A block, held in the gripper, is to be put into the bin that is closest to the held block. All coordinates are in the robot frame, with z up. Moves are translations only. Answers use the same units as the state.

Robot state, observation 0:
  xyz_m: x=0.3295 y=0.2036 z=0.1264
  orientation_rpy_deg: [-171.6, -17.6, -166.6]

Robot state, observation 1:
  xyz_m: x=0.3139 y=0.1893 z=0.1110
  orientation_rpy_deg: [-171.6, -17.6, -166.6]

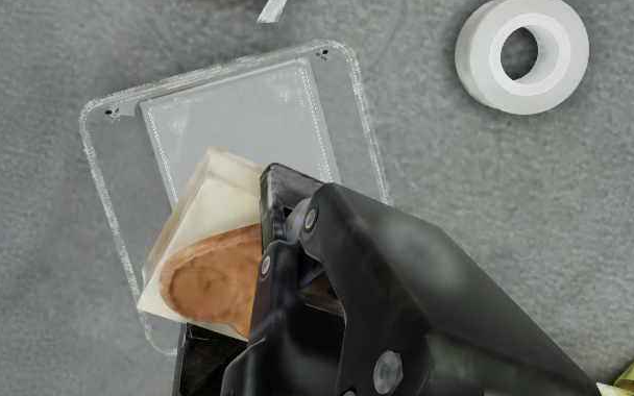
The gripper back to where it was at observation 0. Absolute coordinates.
x=0.3295 y=0.2036 z=0.1264
